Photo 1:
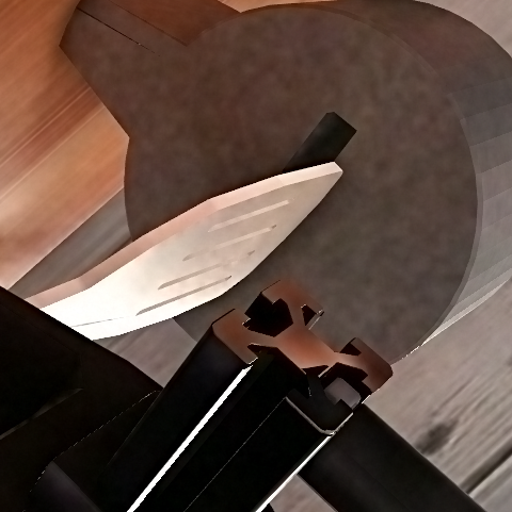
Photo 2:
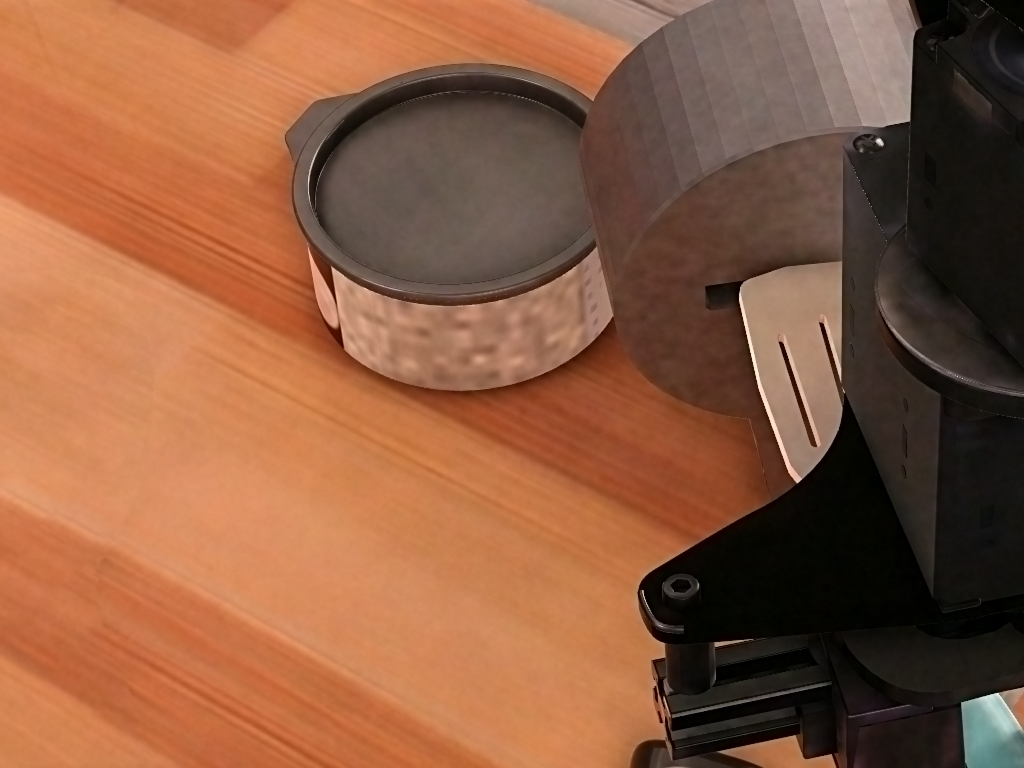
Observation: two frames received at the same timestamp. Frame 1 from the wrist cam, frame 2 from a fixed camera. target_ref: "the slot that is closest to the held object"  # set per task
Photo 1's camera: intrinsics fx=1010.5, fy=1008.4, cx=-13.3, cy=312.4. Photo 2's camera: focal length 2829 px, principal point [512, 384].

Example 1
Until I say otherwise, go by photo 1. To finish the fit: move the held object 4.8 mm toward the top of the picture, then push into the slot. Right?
Not yet. Roll the held object 5.4° anticlockwise, as seen from its rear end. Then make that move, and push it straight in.
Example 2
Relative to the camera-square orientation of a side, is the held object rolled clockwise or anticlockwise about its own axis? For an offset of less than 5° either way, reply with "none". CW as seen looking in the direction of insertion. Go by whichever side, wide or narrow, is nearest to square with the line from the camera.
anticlockwise
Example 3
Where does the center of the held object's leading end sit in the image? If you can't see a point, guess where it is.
[288, 227]
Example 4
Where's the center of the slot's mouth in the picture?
[279, 203]
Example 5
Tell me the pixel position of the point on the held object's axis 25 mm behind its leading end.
[214, 251]
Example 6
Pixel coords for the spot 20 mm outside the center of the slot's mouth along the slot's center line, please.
[223, 222]
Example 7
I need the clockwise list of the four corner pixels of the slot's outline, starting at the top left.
[329, 107], [357, 130], [234, 288], [211, 265]
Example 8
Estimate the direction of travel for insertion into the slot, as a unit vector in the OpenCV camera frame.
[0.68, -0.25, 0.69]
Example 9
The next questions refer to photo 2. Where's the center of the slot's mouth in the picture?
[816, 283]
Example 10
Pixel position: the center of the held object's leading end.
[830, 265]
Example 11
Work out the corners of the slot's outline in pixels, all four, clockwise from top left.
[705, 286], [928, 253], [926, 280], [705, 312]
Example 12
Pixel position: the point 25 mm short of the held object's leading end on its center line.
[863, 374]
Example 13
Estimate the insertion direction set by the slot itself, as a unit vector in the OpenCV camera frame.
[-0.14, -0.73, 0.67]
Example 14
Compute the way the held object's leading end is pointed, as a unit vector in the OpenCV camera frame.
[-0.15, -0.75, 0.65]
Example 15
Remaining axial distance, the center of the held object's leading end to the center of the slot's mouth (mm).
0.5 mm
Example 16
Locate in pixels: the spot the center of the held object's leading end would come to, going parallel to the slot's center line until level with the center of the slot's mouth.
[829, 263]
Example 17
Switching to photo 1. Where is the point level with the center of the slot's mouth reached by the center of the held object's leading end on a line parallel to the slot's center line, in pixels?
[289, 226]
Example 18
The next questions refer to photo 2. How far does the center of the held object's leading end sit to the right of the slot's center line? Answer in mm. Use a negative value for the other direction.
+3.1
